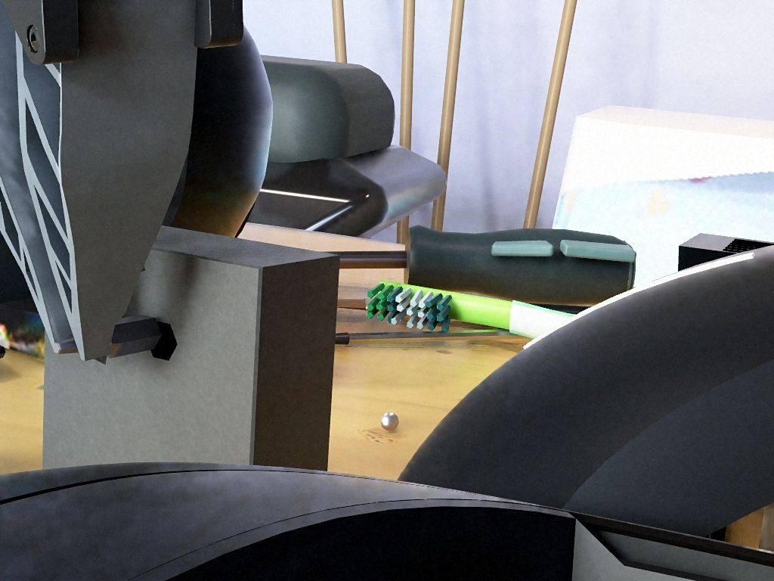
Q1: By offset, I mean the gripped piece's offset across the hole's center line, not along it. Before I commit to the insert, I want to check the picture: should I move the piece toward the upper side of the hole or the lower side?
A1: Move it toward the lower side in the picture.
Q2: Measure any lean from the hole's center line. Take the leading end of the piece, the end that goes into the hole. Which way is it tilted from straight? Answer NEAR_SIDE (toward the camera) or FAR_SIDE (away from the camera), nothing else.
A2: FAR_SIDE
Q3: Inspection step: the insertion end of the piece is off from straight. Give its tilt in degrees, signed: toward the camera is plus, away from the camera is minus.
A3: -1.9°
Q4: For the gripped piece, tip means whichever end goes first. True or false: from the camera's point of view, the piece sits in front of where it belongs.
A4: False
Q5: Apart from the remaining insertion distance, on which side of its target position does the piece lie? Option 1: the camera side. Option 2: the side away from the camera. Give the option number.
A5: 2
